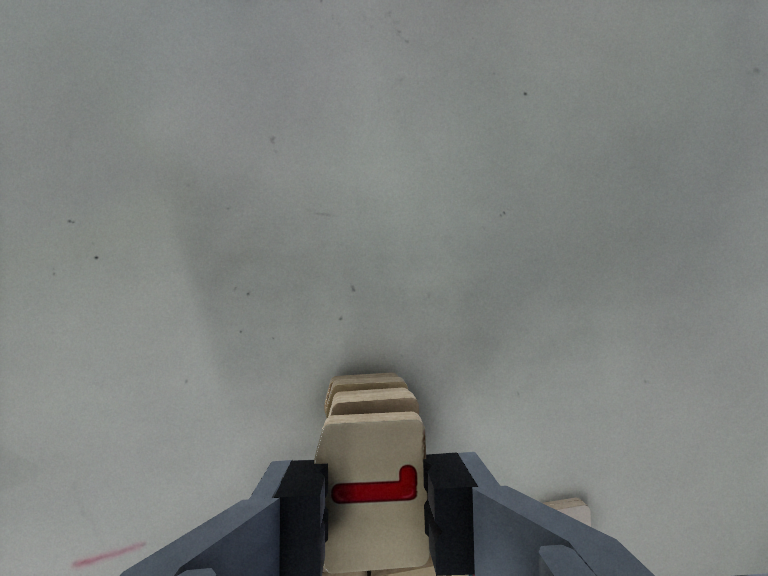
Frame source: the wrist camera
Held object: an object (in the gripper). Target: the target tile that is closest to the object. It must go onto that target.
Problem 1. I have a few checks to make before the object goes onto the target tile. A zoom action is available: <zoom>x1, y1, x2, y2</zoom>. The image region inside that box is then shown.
<zoom>240, 336, 480, 576</zoom>
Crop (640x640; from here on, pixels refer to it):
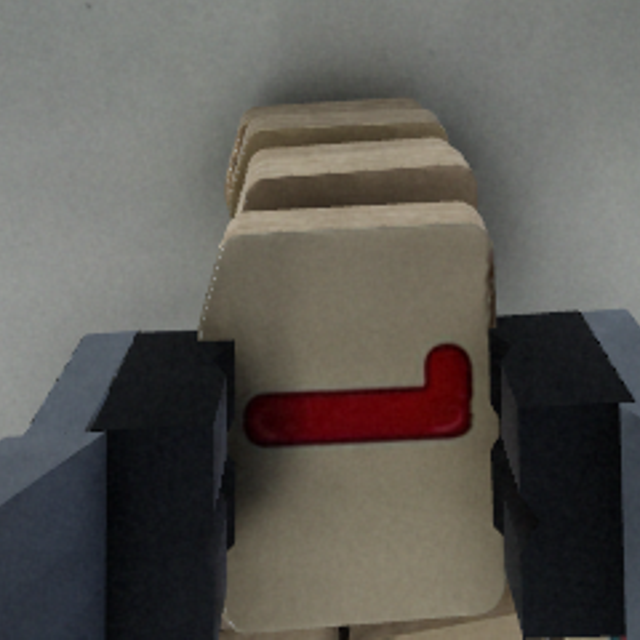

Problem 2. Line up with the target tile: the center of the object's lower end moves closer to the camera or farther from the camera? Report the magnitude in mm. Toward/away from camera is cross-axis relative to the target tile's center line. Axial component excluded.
0 mm

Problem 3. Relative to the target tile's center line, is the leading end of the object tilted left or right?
right

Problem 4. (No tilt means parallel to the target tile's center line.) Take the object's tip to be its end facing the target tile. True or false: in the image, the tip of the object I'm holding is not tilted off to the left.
True

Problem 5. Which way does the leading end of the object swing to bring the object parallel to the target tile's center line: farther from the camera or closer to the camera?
closer

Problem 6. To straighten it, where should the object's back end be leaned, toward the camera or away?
It should be leaned away from the camera.

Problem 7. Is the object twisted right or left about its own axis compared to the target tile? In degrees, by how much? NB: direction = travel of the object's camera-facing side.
0°

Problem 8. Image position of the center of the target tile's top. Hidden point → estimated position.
(358, 329)

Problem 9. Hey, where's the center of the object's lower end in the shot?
(350, 386)

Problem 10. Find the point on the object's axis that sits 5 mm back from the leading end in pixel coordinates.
(350, 418)

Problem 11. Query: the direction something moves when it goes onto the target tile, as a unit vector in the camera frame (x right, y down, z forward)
[-0.13, -0.01, 0.99]

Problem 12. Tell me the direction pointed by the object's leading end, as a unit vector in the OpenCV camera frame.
[-0.06, 0.06, 1.00]

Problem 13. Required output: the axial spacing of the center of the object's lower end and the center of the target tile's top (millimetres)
9 mm

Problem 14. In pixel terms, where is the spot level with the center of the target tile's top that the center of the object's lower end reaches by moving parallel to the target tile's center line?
(343, 334)
